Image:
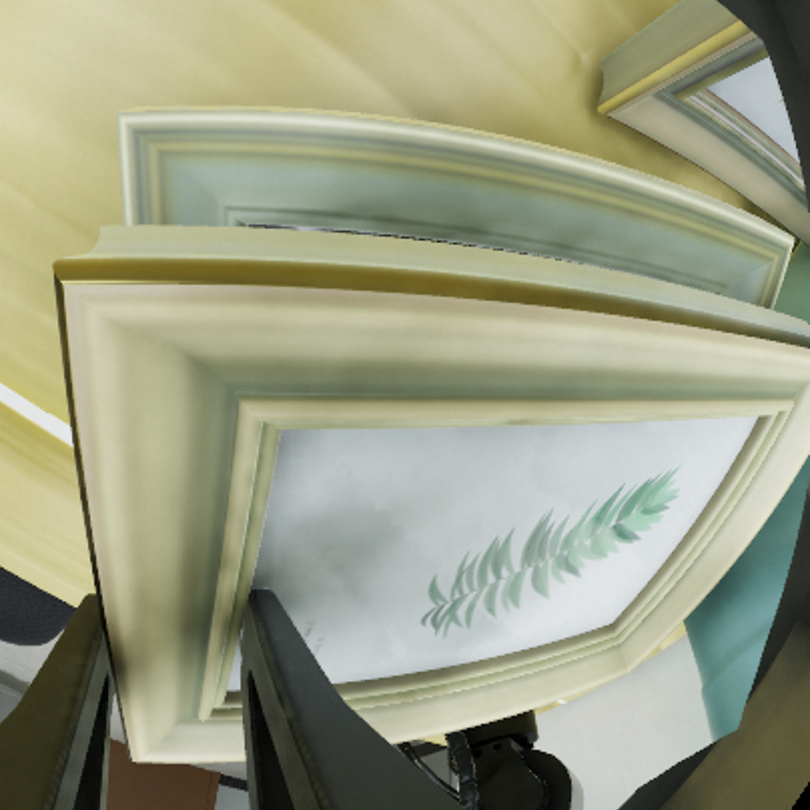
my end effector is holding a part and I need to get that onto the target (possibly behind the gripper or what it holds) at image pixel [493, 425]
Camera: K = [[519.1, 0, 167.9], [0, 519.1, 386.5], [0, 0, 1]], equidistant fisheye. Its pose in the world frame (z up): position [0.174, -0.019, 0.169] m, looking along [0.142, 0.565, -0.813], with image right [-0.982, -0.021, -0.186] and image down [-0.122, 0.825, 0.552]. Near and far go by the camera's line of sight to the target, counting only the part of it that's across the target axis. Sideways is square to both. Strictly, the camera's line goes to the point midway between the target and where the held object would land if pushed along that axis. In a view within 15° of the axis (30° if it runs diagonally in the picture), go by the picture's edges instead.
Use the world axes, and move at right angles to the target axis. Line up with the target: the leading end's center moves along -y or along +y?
-y
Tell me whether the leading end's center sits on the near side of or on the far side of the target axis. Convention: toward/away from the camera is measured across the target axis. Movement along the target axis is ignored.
far side
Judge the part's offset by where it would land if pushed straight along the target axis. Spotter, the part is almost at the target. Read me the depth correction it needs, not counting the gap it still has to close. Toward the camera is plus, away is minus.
+13.3 mm
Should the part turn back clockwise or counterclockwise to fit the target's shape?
counterclockwise
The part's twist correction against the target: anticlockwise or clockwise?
The twist correction is anticlockwise.
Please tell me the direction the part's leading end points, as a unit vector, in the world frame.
[0.17, 0.02, -0.98]
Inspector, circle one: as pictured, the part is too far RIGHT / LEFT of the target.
Left
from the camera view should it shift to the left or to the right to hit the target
to the right
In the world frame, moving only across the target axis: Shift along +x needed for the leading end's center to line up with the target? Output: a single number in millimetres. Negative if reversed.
4.2
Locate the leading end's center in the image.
[517, 546]
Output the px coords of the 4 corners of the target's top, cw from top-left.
[112, 111], [797, 238], [624, 578], [151, 565]
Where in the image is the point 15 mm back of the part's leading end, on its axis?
[541, 594]
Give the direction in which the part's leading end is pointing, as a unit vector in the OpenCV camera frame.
[0.01, -0.55, 0.84]
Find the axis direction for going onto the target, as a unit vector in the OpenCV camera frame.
[0.19, -0.55, 0.81]
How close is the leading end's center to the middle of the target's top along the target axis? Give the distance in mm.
29.5 mm
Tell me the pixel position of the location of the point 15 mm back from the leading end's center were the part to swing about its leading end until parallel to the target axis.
[532, 595]
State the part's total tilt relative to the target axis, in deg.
10
